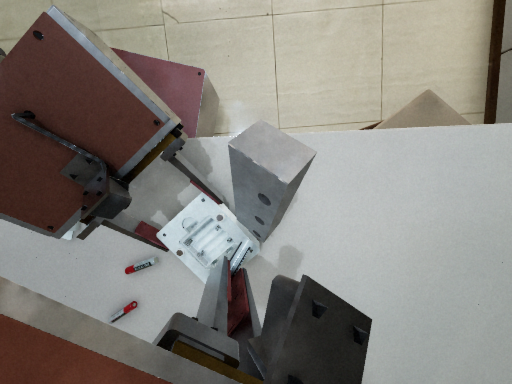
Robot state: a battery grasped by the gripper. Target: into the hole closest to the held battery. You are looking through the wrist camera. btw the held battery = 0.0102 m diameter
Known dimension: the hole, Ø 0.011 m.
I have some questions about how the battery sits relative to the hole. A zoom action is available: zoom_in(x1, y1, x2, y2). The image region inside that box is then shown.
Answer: zoom_in(200, 190, 300, 290)
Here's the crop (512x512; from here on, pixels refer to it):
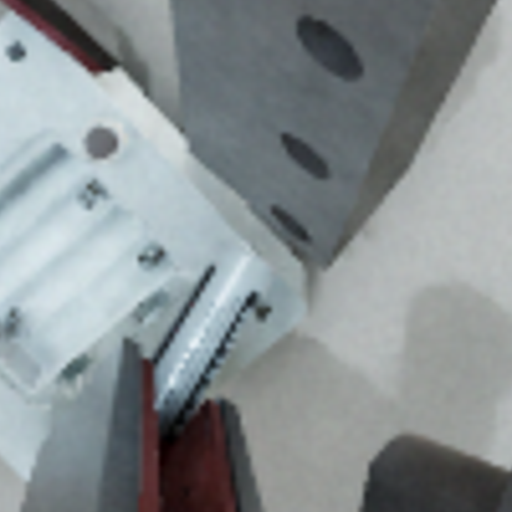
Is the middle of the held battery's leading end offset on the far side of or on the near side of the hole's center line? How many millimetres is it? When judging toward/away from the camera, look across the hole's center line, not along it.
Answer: Can't tell exactly from this view: somewhere between 3.0 mm to the near side and 9.0 mm to the far side. A closer look or another angle would help.
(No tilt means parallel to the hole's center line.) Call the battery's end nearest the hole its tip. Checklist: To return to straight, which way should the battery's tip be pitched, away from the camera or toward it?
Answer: The tip should be pitched 9° away from the camera.
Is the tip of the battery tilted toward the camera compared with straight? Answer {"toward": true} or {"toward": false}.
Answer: {"toward": true}
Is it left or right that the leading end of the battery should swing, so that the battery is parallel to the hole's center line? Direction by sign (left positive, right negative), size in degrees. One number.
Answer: -10
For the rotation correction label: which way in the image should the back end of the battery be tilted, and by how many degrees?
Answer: Left, 10°
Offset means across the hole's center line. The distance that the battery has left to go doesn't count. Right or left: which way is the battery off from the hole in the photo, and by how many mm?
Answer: Right, 3.8 mm
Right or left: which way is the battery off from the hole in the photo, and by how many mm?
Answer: Right, 3.8 mm
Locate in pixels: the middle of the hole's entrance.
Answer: [305, 157]
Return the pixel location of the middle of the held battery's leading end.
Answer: [251, 253]
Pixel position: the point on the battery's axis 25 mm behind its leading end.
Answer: [165, 395]
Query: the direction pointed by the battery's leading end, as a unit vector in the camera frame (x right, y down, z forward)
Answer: [0.52, -0.80, 0.31]
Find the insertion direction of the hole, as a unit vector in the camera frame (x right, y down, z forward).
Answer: [0.64, -0.64, 0.42]
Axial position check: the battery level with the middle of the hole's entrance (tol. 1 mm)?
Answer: No
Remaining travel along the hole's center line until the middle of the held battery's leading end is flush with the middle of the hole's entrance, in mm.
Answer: 17.1 mm
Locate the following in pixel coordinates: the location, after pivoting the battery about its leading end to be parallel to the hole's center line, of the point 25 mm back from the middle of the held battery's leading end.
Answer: [143, 378]
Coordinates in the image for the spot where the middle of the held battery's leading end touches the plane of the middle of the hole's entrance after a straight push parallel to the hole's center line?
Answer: [316, 177]
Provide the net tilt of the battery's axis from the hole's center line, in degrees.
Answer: 13 deg
